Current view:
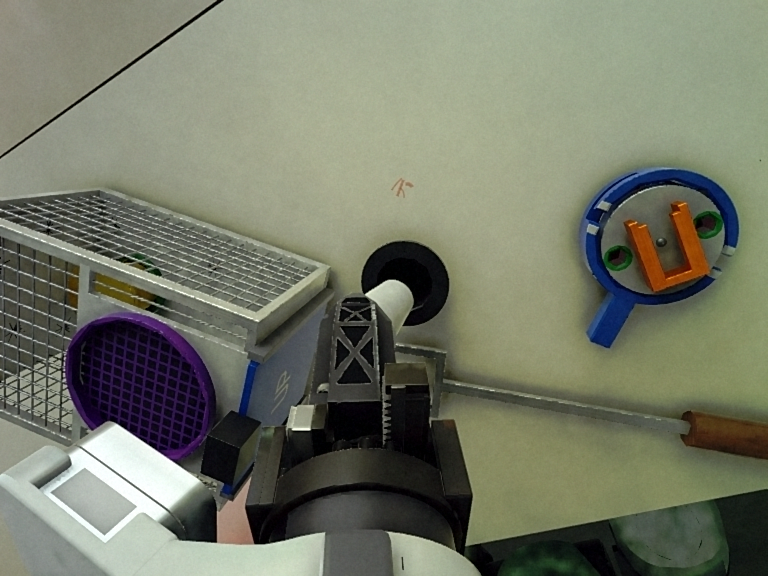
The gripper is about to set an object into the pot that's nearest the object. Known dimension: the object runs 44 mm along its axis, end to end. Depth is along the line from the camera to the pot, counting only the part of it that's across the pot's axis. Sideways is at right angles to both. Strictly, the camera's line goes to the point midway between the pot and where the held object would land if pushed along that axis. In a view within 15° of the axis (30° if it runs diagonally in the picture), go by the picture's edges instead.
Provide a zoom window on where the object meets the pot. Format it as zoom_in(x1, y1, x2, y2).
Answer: zoom_in(360, 240, 470, 350)
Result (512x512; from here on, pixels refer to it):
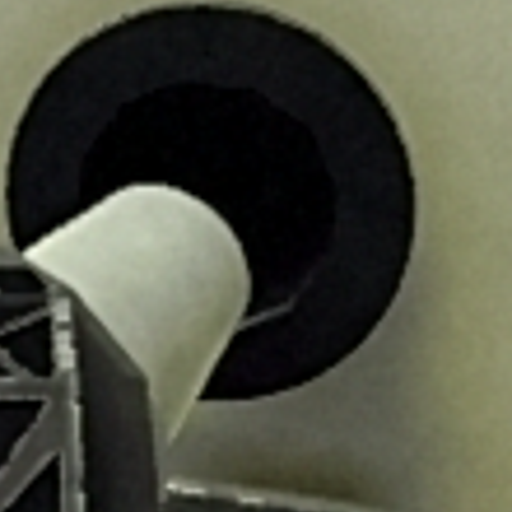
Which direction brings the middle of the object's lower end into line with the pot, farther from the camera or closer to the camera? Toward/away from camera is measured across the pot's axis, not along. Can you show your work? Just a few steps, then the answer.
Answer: Leading end at [170, 263], pot at [205, 208]
Gap along the axis ≈ 15.4 mm
Pushed straight in, it lands at [194, 224]
Its miss has a component of 19.7 px farther from the camera
Scale that way ≈ 7.85 px/mm
Offset = 19.7 / 7.85 = 2.5 mm
Final answer: Closer
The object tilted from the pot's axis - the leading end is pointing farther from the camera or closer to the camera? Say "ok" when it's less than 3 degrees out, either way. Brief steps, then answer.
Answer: If it were straight, the object would be seen about 21° from end-on
It's seen about 41° from end-on
Its rear end leans 41 - 21 = 20° farther from the camera, so its leading end points closer to the camera
Final answer: Closer
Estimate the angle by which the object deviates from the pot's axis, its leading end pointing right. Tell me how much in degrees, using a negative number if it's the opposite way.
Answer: 8
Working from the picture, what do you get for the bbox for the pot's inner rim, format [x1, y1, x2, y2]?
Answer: [82, 84, 332, 328]
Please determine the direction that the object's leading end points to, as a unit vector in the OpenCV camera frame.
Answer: [0.47, -0.47, 0.75]
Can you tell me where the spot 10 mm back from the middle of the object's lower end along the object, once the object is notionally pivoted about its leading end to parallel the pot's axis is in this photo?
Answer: [152, 291]
